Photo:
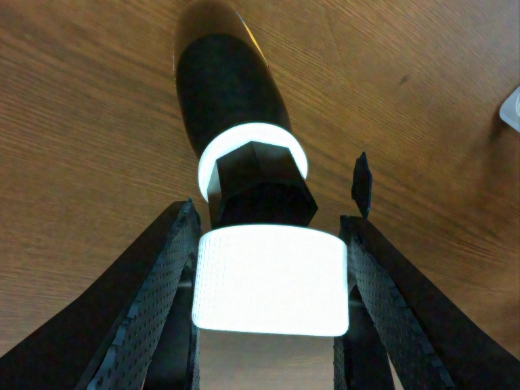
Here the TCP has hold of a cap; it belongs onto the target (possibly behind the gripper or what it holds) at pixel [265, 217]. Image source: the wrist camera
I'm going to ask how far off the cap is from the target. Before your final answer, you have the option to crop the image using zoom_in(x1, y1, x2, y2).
zoom_in(150, 130, 410, 390)
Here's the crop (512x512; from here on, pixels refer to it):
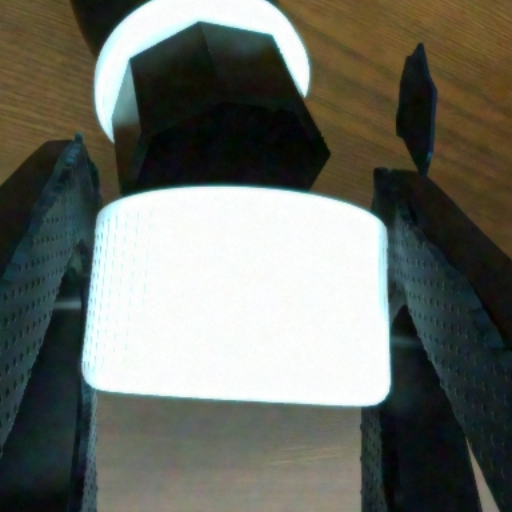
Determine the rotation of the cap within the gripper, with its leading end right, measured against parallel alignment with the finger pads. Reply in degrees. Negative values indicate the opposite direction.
2
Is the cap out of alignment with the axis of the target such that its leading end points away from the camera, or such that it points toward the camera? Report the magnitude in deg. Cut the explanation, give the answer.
Toward, 22 deg
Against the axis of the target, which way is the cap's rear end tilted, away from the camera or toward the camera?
Away
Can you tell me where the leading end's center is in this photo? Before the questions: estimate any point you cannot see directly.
[240, 230]
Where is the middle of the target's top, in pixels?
[226, 173]
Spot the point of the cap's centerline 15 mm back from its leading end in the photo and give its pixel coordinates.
[234, 380]
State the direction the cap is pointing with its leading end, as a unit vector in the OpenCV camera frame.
[0.05, -0.92, 0.40]
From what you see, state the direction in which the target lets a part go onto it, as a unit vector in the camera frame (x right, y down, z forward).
[-0.19, -0.66, 0.72]
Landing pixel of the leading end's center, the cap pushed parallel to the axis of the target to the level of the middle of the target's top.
[223, 173]
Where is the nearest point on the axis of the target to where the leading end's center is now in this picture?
[243, 230]
